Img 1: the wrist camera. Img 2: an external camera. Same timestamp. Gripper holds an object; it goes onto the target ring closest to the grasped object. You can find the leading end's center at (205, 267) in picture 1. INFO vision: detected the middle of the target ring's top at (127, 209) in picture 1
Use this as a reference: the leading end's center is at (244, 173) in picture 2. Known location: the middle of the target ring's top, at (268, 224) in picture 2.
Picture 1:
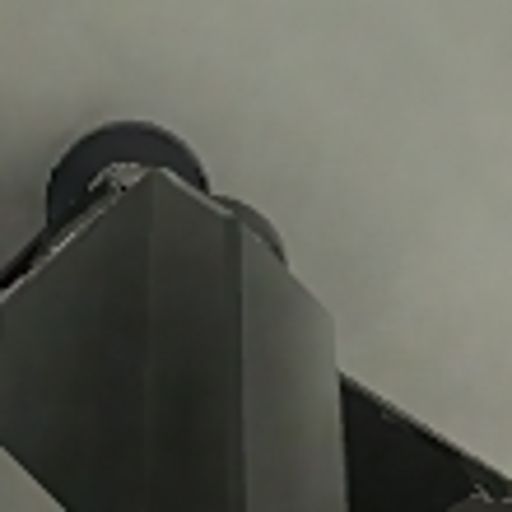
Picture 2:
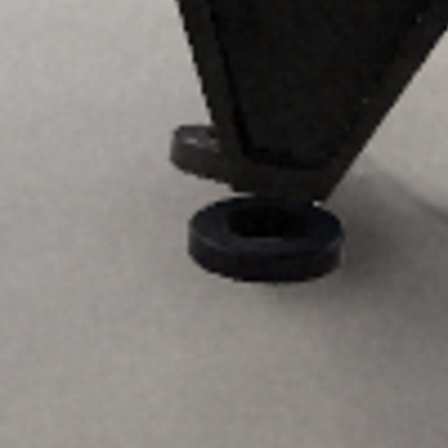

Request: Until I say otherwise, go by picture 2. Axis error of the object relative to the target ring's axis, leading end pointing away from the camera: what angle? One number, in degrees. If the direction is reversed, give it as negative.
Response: -12
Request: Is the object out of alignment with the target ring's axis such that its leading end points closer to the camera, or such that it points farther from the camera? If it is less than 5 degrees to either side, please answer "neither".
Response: Closer
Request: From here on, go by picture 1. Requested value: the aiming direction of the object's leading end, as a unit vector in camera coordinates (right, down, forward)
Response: [0.07, -0.30, 0.95]
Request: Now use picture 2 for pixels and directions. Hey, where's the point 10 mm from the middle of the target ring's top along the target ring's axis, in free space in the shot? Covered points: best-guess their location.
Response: (279, 72)
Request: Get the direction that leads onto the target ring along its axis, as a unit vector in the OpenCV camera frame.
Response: [-0.14, 0.93, 0.33]
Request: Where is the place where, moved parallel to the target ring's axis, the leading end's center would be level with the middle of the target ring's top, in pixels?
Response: (243, 190)
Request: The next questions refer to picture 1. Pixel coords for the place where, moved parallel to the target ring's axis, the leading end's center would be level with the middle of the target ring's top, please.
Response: (206, 261)
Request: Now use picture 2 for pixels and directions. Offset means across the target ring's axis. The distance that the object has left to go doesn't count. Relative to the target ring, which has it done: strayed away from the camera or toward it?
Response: away
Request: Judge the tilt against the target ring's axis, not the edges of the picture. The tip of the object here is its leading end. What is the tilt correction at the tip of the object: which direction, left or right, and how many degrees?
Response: Right, 5°
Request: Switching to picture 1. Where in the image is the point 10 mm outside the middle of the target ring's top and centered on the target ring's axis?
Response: (109, 258)
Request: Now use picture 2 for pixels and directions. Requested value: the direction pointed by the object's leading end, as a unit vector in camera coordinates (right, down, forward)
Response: [-0.19, 0.97, 0.11]
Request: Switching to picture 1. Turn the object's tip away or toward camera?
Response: away
